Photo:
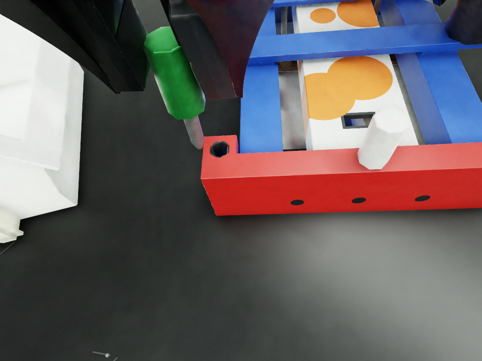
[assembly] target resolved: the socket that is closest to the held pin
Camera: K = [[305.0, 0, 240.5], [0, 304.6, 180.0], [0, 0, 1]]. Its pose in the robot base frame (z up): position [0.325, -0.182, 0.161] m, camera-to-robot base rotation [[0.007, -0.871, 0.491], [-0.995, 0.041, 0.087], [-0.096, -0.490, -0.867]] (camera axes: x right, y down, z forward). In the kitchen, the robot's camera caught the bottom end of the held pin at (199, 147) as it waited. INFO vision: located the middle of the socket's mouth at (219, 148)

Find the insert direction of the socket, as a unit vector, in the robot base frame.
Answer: [0.00, 0.00, -1.00]
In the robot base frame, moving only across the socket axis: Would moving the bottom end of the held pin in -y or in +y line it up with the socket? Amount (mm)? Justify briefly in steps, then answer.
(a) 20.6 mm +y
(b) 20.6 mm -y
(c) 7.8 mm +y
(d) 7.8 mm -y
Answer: Move right ≈ 8.4 mm, along [0.30, -0.95, 0.00]
Move away from the camera ≈ 0.6 mm, along [0.95, 0.30, 0.00]
y: 8.4 × -0.95 + 0.6 × 0.3 = -7.8 mm
Final answer: d
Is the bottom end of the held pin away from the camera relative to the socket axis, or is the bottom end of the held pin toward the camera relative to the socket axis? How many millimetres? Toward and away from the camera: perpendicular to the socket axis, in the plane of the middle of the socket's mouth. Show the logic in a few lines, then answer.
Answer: Bottom at (199, 147), socket at (219, 148)
Gap along the axis ≈ 6.5 mm
Pushed straight in, it lands at (202, 155)
Its miss has a component of 1.1 px toward the camera
Scale that way ≈ 1.71 px/mm
Offset = 1.1 / 1.71 = 0.6 mm
Final answer: 0.6 mm toward
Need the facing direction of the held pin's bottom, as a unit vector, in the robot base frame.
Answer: [-0.07, 0.01, -1.00]
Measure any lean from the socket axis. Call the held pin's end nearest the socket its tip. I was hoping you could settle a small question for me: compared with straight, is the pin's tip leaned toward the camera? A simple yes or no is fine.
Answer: Yes
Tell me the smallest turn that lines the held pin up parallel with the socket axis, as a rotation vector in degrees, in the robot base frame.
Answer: [-1, -4, 0]
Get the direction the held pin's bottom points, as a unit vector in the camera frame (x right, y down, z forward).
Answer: [0.09, 0.55, 0.83]
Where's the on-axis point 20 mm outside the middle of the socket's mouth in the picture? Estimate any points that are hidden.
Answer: (212, 121)
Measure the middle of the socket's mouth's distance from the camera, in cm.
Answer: 14.6 cm
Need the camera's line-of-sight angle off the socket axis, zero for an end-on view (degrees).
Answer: 37
